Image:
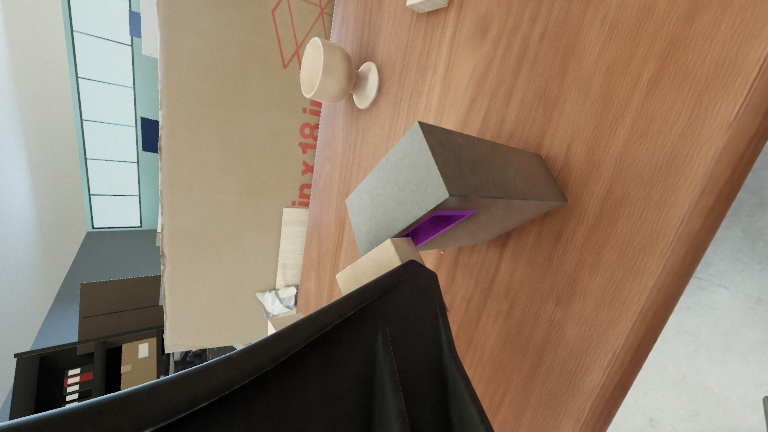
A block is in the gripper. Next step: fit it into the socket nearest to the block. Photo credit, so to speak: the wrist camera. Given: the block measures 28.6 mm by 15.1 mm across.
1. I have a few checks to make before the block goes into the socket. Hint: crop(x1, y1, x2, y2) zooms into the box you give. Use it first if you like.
crop(190, 70, 530, 410)
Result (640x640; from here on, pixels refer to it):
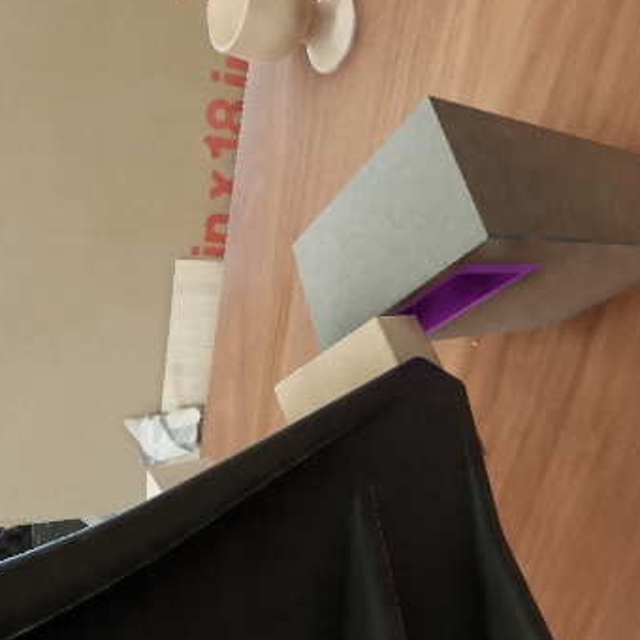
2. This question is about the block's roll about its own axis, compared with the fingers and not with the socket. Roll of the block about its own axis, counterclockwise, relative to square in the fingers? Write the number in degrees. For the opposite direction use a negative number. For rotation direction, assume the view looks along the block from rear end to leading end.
-6
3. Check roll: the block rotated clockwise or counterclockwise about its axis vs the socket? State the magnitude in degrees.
Clockwise, 16°
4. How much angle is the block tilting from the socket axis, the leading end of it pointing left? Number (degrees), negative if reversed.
8
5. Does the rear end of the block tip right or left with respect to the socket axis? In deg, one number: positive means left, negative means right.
-8
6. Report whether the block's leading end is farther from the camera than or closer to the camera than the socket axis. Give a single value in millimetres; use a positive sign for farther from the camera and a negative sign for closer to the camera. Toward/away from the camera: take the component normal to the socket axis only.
-5
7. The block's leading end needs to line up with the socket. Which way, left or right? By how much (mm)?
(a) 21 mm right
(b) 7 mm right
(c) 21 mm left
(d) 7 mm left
a
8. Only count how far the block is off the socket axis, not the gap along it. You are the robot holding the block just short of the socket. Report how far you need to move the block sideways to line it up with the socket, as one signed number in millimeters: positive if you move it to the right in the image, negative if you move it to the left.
+21 mm
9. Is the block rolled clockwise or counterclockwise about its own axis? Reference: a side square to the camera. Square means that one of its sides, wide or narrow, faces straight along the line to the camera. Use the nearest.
Counterclockwise
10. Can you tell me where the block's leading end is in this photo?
x=343, y=350
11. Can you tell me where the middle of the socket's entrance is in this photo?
x=437, y=308
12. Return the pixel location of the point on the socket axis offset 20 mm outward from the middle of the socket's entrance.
x=472, y=402
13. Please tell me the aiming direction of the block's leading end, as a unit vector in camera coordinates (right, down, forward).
[-0.42, -0.85, 0.32]
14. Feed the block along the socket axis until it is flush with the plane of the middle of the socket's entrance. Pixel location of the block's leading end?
x=339, y=334
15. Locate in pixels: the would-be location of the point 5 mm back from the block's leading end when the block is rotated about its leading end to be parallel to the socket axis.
x=350, y=374
